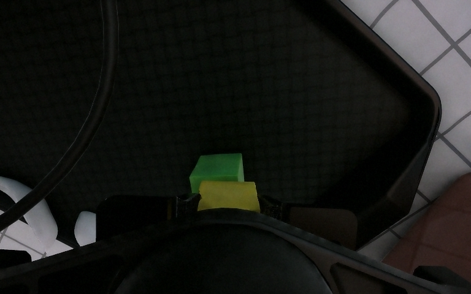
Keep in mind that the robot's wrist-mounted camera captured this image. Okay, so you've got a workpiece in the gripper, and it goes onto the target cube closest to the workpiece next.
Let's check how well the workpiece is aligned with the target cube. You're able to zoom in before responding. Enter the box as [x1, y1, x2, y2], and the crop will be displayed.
[160, 120, 310, 270]
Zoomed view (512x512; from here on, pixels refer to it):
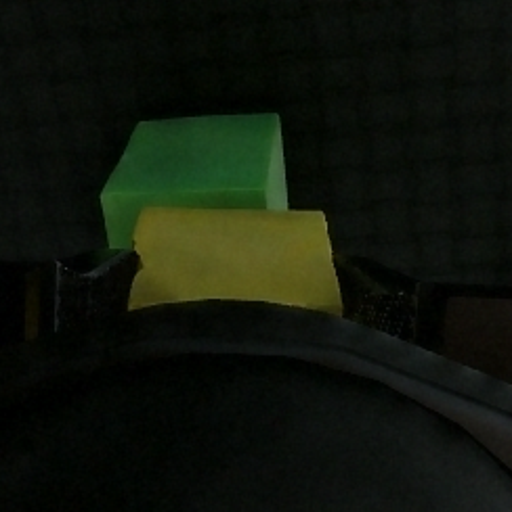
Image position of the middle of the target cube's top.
[190, 262]
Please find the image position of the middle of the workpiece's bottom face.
[231, 283]
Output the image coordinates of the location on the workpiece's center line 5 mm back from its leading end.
[231, 297]
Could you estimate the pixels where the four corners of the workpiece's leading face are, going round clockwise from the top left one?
[141, 203], [325, 208], [315, 358], [142, 355]
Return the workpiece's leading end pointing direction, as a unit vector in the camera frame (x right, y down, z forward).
[-0.02, -0.28, 0.96]
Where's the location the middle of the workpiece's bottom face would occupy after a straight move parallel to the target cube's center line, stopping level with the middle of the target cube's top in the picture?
[237, 254]
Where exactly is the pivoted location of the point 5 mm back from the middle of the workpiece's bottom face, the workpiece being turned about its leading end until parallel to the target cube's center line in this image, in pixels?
[228, 300]
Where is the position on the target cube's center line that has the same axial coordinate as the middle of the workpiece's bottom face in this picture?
[182, 291]
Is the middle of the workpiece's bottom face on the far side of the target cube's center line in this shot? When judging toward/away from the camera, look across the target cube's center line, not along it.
No
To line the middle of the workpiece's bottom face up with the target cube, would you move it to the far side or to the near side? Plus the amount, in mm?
Far side, 4.5 mm
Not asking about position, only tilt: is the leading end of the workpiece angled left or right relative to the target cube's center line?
Left
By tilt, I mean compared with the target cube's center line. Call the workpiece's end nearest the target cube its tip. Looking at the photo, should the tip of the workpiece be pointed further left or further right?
It should be pointed further right.
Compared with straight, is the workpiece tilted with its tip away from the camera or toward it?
It's tilted with its tip away from the camera.
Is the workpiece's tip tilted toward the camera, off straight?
No.
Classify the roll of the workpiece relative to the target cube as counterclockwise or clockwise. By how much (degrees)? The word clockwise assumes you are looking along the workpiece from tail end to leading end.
Clockwise, 7°
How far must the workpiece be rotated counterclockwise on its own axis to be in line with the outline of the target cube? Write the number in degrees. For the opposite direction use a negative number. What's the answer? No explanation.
7
